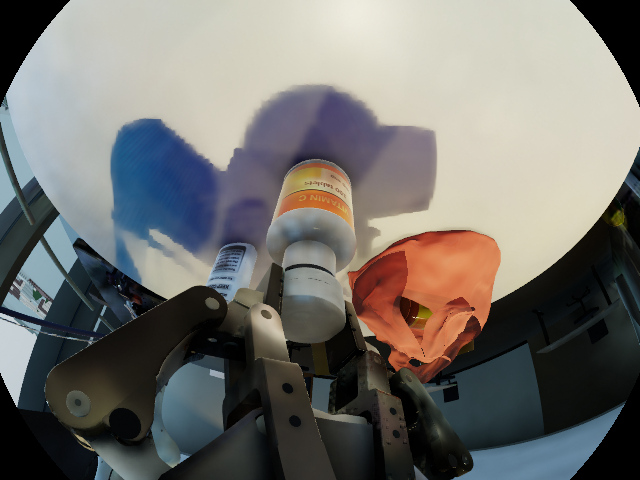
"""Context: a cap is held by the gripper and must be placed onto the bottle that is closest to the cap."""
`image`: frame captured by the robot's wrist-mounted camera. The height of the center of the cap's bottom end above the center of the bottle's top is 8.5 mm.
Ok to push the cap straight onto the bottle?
Not yet. Swing the cap's back end 12.2° away from the viewer, pivoting on its leading end. Then slide it straight on.
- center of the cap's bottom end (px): [307, 294]
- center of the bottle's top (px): [307, 281]
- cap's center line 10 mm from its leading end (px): [306, 308]
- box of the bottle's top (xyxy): [279, 263, 335, 295]
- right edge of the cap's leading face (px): [342, 297]
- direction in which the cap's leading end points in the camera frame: [0.03, -0.55, 0.84]
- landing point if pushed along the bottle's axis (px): [308, 281]
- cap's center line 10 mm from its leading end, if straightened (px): [305, 310]
